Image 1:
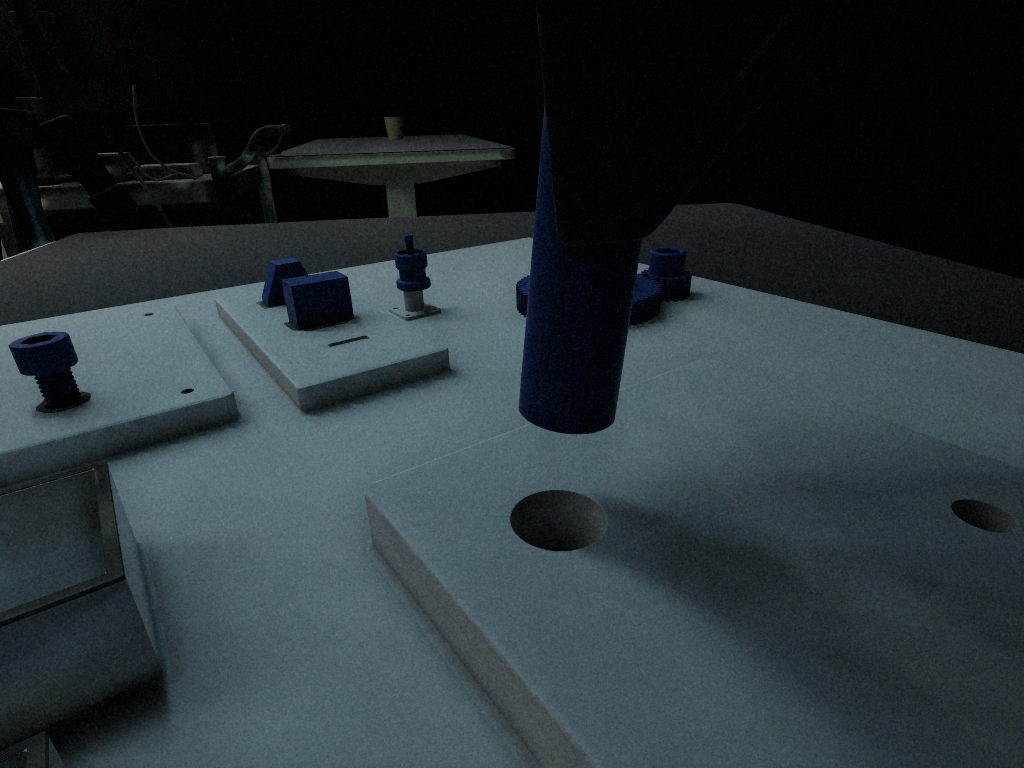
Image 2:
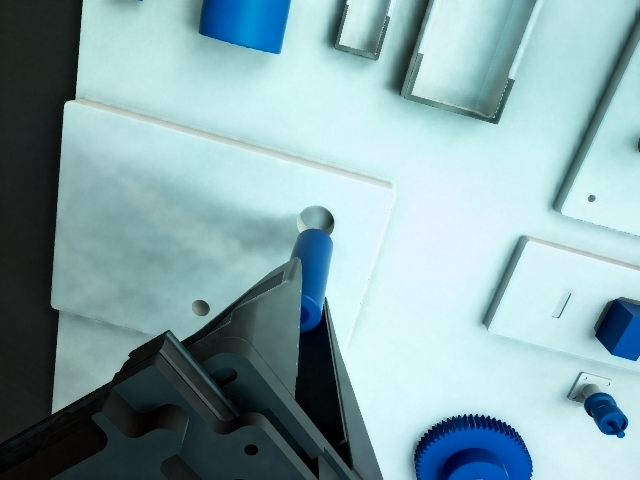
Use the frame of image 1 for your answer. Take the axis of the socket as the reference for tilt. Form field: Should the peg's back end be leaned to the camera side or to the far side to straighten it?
The back end should be leaned 4° to the camera side.
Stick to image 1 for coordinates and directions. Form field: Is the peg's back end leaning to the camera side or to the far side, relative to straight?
The back end leans 4° to the far side.
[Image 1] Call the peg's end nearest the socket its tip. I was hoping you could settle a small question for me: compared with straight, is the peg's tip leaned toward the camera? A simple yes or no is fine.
Yes
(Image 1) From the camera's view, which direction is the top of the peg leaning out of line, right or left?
Right
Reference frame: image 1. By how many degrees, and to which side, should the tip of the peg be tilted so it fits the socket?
5° to the right
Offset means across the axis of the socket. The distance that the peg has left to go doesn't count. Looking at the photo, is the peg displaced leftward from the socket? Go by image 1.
No
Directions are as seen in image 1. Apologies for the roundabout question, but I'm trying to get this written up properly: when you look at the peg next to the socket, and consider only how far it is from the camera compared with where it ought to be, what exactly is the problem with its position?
It's too far from the camera
